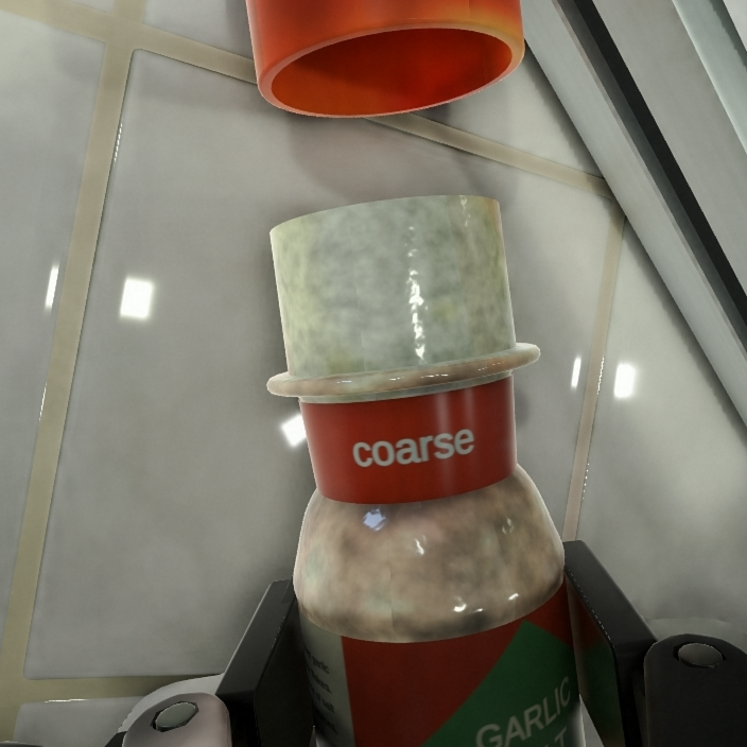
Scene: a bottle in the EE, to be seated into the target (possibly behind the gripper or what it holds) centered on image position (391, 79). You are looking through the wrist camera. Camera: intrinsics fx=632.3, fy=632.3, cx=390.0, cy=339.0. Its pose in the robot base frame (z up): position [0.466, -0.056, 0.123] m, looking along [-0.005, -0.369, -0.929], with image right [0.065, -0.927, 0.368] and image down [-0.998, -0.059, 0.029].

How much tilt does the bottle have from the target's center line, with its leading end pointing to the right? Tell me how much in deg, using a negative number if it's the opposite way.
0
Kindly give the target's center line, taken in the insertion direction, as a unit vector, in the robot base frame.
[0.98, 0.20, 0.00]
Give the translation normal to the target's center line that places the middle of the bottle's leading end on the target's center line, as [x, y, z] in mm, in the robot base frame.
[0.7, -3.4, 2.0]
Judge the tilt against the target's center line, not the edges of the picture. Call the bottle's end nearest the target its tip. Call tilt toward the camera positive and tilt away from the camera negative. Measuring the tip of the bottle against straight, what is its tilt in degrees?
-3°
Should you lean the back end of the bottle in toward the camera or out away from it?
away
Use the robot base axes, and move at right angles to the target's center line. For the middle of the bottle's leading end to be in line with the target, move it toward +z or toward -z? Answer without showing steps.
+z
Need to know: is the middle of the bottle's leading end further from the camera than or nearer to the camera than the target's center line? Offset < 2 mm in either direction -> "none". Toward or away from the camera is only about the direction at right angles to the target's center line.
none
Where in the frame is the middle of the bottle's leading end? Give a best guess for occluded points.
[384, 221]
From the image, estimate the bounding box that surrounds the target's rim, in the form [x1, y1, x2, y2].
[271, 27, 511, 114]
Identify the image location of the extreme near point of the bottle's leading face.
[379, 200]
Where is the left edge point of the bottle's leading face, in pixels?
[272, 236]
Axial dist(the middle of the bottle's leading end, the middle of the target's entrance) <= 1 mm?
no
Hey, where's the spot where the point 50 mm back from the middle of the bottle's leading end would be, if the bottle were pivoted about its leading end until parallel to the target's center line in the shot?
[421, 512]
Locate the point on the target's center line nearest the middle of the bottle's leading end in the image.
[408, 218]
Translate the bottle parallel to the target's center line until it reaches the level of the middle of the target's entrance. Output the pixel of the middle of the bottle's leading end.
[367, 83]
